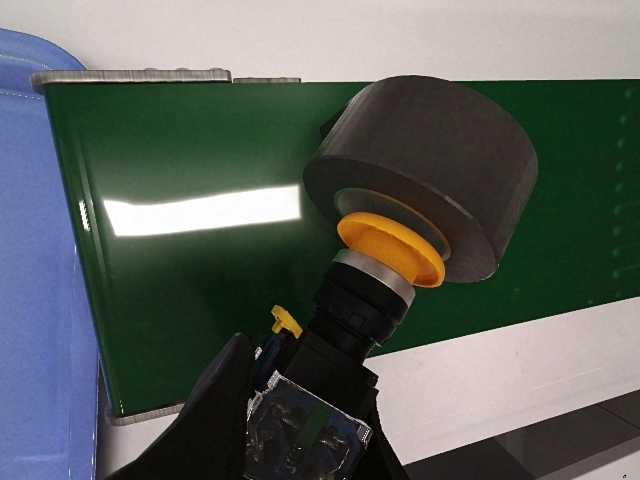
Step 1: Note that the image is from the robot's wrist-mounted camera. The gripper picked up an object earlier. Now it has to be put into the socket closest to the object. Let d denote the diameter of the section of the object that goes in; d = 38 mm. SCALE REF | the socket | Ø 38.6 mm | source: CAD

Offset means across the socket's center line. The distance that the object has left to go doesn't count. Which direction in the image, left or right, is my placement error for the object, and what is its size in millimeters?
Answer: Right, 3.8 mm

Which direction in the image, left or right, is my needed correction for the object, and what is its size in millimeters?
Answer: Left, 3.8 mm

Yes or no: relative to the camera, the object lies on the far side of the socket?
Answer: Yes
